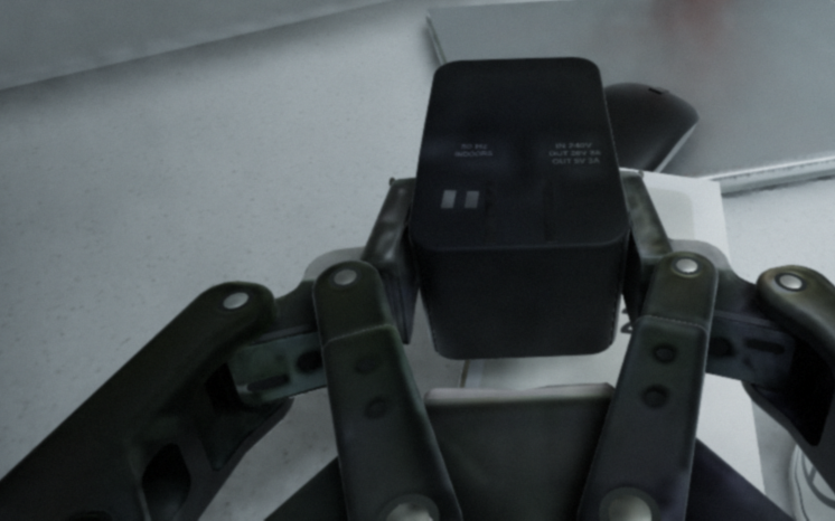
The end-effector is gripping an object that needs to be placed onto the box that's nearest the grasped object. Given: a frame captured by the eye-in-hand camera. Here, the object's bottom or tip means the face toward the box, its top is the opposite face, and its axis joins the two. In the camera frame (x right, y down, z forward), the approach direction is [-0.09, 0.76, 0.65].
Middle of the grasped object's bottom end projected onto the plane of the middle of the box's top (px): (517, 305)
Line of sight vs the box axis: 39 deg
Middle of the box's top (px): (610, 293)
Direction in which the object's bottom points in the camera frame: [0.00, 0.76, 0.65]
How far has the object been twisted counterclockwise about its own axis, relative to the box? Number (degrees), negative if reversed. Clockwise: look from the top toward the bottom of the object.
9
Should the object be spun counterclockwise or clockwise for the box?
Clockwise
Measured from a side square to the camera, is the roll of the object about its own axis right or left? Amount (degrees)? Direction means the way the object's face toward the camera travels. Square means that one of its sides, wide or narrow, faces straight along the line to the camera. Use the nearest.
Left, 1 deg
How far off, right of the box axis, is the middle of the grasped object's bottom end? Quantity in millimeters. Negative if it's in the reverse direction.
-29
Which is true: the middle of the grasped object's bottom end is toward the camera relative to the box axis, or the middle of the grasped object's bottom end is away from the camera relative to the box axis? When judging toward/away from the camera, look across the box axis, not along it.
Toward
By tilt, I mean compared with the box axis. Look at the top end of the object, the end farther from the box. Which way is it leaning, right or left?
Left
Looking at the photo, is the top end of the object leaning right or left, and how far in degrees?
Left, 5°
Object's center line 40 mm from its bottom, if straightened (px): (531, 136)
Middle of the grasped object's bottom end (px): (522, 244)
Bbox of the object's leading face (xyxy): [426, 159, 620, 363]
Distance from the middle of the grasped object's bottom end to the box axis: 31 mm
